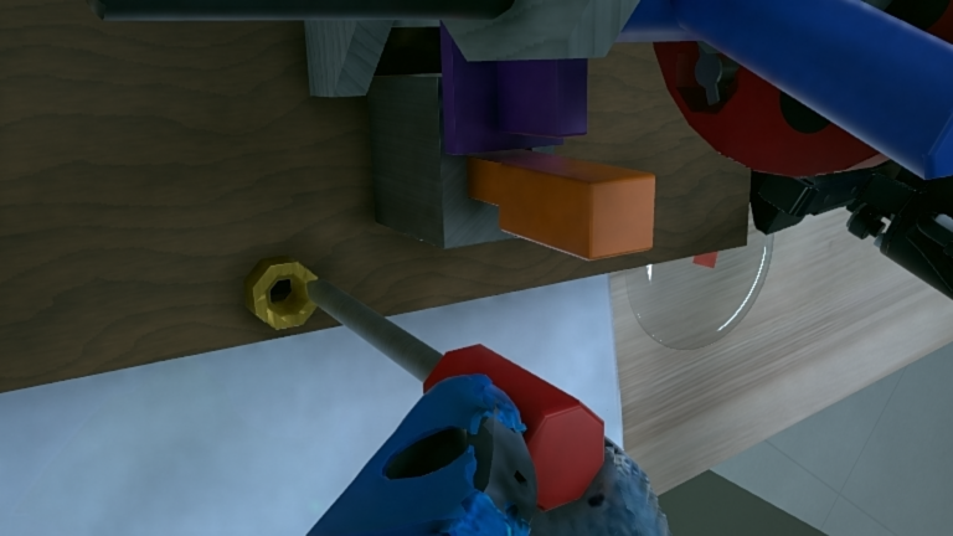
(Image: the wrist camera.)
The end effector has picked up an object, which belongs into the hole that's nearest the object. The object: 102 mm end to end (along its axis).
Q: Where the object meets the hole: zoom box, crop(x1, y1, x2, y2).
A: crop(220, 200, 350, 330)
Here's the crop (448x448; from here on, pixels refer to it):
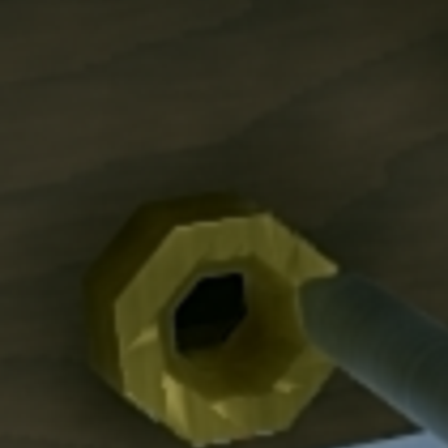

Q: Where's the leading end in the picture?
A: (310, 291)

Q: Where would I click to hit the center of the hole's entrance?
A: (232, 330)

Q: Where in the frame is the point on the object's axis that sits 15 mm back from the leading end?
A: (387, 344)

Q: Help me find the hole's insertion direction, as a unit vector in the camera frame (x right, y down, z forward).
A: [-0.51, -0.20, 0.84]

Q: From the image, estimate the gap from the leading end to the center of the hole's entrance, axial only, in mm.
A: 1 mm

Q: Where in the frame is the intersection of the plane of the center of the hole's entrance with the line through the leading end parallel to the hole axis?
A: (305, 288)

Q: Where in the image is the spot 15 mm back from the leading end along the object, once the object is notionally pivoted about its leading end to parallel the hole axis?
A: (387, 342)

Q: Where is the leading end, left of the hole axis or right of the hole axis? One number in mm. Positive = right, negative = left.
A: 5

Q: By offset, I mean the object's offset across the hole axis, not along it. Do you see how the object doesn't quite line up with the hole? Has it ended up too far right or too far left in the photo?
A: It's ended up too far right.

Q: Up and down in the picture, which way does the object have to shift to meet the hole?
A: Down

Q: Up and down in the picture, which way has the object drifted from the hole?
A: Up
